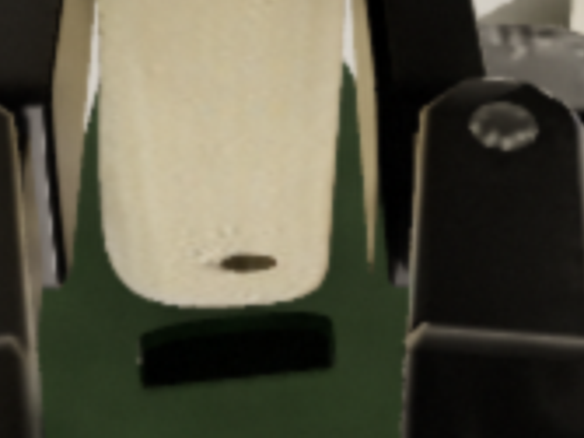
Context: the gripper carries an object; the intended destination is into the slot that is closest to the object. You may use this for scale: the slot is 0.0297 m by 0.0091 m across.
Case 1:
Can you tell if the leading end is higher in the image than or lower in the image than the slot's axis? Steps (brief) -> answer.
Leading end at (223, 286), slot at (236, 346)
Gap along the axis ≈ 31.7 mm
Pushed straight in, it lands at (222, 330)
Its miss has a component of 16.6 px up in the image
Scale that way ≈ 6.85 px/mm
Offset = 16.6 / 6.85 = 2.4 mm
Answer: Higher
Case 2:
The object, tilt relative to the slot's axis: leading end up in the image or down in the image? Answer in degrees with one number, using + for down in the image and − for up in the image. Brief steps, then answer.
Leading end at (223, 286)
50 mm back along its center line: (215, 144)
If it were straight, that would be at (224, 195)
The difference has a component of 51.4 px up in the image
At about 8.8 px/mm, that's 51.4 / 8.8 = 5.8 mm
Its rear end leans asin(5.8 / 50) = 7° that way, so its leading end points down in the image
Answer: 7
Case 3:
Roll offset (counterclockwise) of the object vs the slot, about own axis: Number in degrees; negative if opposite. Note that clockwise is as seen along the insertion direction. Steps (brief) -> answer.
Across its leading end, its midline runs from (169, 287) to (277, 285)
Matched to the slot, that would run from (169, 292) to (277, 281)
So it's rolled about 5° clockwise
Answer: -5
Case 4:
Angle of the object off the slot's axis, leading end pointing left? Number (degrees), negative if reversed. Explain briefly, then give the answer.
Leading end at (223, 286)
50 mm back along its center line: (215, 144)
If it were straight, that would be at (224, 195)
The difference has a component of 10.3 px left
At about 8.88 px/mm, that's 10.3 / 8.88 = 1.2 mm
Its rear end leans asin(1.2 / 50) = 1° that way, so its leading end points right
Answer: -1
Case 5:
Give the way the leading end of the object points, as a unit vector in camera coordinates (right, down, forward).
[-0.01, 0.56, 0.83]
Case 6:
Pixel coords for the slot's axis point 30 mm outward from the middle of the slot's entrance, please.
(238, 307)
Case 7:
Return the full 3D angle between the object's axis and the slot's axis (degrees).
7
